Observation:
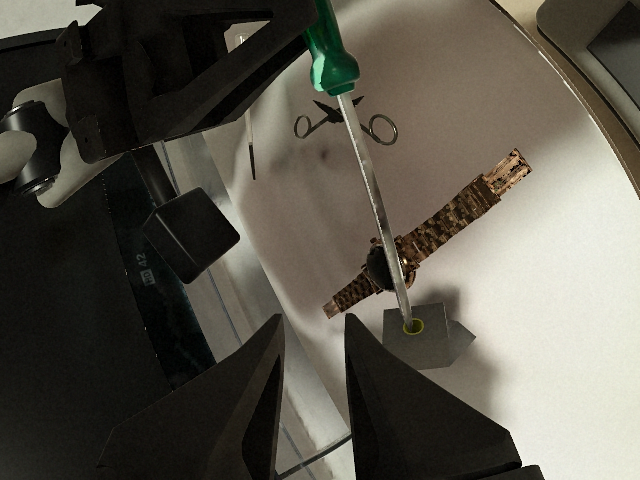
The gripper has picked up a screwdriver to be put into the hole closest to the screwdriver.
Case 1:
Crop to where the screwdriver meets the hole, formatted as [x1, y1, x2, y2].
[360, 250, 460, 350]
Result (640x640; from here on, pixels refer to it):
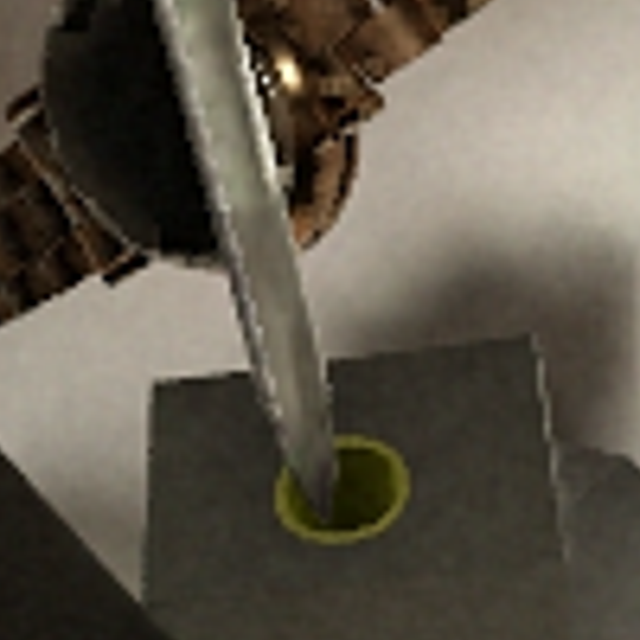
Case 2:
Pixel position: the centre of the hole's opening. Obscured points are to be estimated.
(341, 488)
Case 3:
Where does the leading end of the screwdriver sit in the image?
(325, 522)
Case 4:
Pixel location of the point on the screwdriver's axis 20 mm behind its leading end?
(278, 329)
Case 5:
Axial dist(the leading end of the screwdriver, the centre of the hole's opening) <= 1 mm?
Yes
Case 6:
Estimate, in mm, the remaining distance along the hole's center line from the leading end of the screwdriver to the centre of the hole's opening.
0.7 mm
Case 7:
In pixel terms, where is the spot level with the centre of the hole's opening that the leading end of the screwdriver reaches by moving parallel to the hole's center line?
(326, 527)
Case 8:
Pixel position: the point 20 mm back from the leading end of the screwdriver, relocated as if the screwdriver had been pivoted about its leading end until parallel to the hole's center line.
(296, 356)
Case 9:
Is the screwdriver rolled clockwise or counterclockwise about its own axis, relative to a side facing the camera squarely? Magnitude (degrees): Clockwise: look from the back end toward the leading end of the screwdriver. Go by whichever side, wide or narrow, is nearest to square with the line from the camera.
Unclear from this view: somewhere between 0° and 31° counterclockwise. I'd look again from closer, or from another side.
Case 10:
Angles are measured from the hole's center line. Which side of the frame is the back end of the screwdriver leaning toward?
Left
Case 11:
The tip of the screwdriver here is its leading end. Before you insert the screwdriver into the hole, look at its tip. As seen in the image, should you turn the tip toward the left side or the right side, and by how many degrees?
The left side, 3 degrees
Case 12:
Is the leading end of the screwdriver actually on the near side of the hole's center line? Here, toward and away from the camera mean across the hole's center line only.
Yes
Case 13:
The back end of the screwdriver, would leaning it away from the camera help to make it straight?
No
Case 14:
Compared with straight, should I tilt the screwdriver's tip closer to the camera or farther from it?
Farther from the camera.
